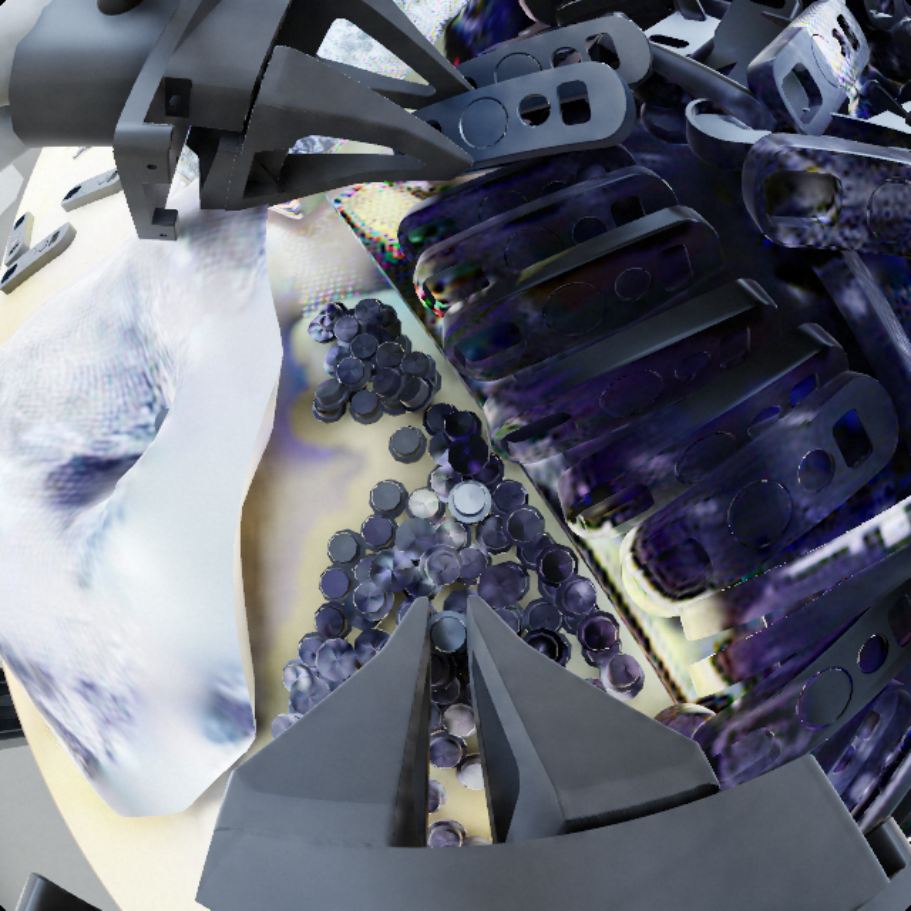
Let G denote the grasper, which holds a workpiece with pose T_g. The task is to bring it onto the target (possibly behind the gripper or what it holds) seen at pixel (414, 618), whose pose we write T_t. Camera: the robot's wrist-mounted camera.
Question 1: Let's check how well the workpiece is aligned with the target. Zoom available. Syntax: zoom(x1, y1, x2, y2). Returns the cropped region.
zoom(370, 540, 560, 730)
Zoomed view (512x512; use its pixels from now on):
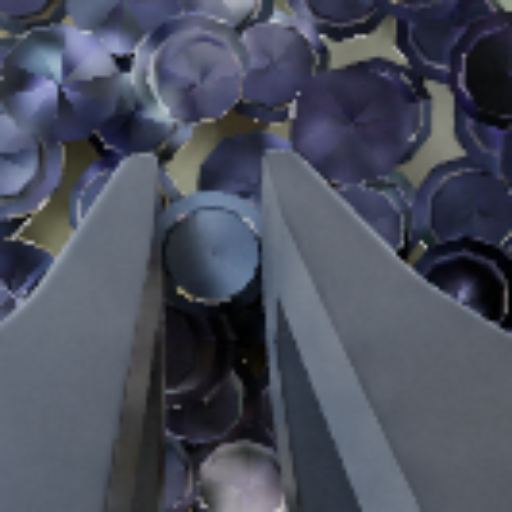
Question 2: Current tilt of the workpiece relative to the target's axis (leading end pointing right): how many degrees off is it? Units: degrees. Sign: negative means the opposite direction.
-6.1
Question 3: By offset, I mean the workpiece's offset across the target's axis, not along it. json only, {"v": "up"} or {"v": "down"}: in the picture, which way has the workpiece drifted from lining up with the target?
{"v": "down"}
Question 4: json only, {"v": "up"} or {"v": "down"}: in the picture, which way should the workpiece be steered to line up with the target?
{"v": "up"}
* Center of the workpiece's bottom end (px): (210, 253)
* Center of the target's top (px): (120, 211)
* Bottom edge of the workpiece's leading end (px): (210, 315)
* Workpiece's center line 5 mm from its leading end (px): (212, 254)
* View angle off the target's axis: 8.6 degrees
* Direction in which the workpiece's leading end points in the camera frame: [-0.05, 0.37, 0.93]
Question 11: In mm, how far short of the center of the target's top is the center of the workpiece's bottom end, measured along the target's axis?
Hard to tell from nearly end-on: about 4 to 18 mm. A look from the side would help.
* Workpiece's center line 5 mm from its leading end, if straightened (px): (206, 257)
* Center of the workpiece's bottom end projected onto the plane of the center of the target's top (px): (214, 248)
